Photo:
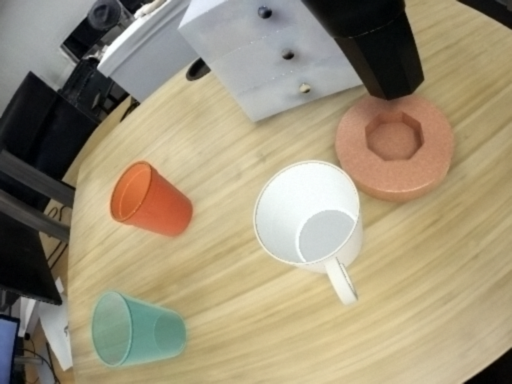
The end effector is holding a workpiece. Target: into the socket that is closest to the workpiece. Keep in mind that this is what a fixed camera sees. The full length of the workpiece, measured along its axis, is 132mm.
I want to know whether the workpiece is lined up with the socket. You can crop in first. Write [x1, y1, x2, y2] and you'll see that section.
[262, 0, 512, 250]
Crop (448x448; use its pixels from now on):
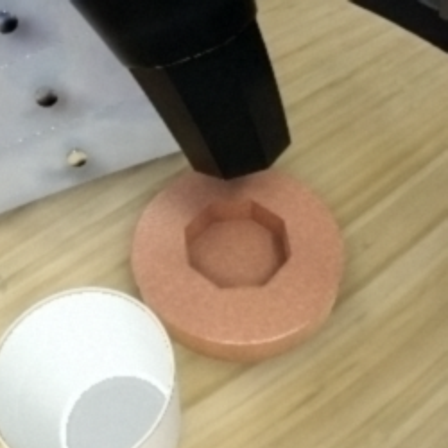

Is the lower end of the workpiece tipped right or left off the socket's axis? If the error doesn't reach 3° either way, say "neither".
right

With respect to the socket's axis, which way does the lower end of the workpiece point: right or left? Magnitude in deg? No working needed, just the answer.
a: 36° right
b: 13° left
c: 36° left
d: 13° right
d

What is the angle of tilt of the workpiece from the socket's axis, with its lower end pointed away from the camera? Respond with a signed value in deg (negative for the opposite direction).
-9

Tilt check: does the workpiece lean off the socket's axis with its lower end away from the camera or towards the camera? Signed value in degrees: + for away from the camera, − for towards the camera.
-9

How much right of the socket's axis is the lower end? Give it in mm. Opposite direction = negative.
6

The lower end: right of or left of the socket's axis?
right

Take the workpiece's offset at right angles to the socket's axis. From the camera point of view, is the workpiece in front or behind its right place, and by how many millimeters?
Behind, 24 mm

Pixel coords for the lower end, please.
[239, 145]

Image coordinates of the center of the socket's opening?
[236, 241]

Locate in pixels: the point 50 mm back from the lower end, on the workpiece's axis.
[199, 55]

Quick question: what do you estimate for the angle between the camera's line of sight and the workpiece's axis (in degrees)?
57°

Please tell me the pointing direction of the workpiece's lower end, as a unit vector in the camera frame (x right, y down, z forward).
[0.61, 0.54, 0.58]

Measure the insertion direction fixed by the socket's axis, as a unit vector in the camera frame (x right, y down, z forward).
[0.46, 0.42, 0.78]

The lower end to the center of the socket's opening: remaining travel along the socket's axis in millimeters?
44 mm

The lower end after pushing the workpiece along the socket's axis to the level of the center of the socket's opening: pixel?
[245, 205]

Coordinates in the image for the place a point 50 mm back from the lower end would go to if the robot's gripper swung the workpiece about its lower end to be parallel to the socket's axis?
[227, 58]
